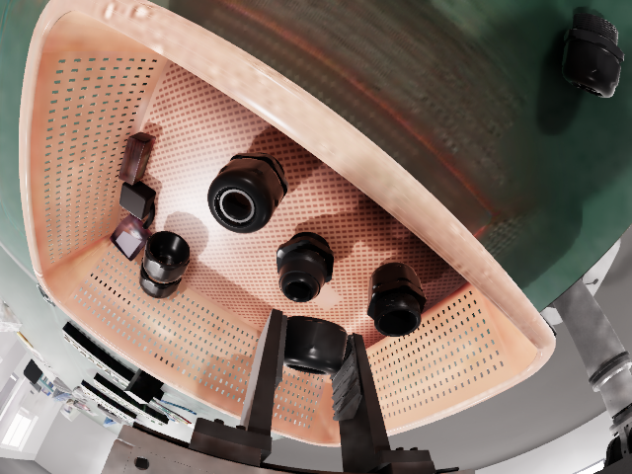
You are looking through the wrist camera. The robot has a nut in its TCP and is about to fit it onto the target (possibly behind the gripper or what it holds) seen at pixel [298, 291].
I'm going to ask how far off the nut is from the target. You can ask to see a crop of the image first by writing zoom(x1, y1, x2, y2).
zoom(250, 280, 410, 440)
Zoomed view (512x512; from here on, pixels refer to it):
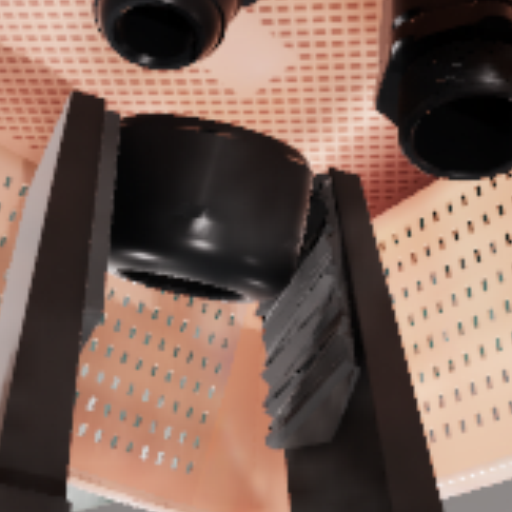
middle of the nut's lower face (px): [210, 150]
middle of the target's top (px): [154, 36]
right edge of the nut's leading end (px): [310, 170]
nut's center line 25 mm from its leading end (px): [182, 279]
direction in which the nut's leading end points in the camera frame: [0.20, -0.81, 0.56]
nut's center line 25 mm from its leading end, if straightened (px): [191, 263]
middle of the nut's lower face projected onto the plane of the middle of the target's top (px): [223, 71]
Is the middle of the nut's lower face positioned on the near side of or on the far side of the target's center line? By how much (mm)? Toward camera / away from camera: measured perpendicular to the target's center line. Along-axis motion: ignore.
far side, 6.2 mm
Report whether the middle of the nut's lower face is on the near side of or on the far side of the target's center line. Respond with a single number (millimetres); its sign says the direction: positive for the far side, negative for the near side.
6.2
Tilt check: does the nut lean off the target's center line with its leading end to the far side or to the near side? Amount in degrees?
near side, 21.6°
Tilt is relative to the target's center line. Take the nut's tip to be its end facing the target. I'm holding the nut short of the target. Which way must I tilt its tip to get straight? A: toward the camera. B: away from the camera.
B
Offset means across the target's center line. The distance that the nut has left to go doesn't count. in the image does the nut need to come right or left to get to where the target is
left
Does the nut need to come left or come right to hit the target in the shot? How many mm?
Left, 14.8 mm
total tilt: 21.6°
